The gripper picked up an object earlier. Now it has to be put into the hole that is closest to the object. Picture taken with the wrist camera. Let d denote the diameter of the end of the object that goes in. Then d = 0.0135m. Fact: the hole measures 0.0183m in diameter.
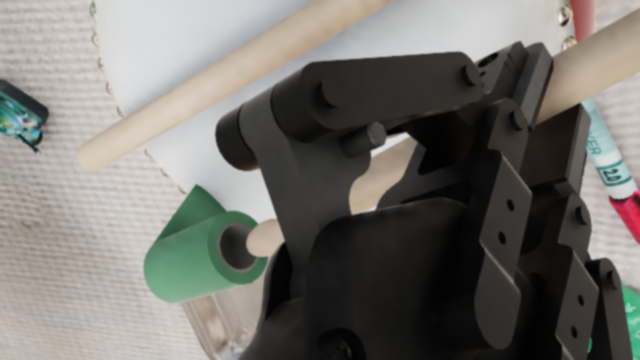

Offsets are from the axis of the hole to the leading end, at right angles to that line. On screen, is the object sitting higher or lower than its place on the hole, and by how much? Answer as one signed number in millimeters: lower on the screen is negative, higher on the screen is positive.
-1.8 mm
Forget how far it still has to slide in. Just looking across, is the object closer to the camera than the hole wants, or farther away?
closer
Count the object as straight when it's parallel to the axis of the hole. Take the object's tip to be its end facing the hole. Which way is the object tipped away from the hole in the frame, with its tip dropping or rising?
dropping
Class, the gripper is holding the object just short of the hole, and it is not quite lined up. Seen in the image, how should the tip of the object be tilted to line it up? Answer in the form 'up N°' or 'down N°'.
up 7°
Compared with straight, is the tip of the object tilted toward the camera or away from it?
The tip is tilted 13° toward the camera.
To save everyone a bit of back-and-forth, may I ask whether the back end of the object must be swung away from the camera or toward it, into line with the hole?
Toward
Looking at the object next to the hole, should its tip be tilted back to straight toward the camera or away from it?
Its tip should be tilted back away from the camera.
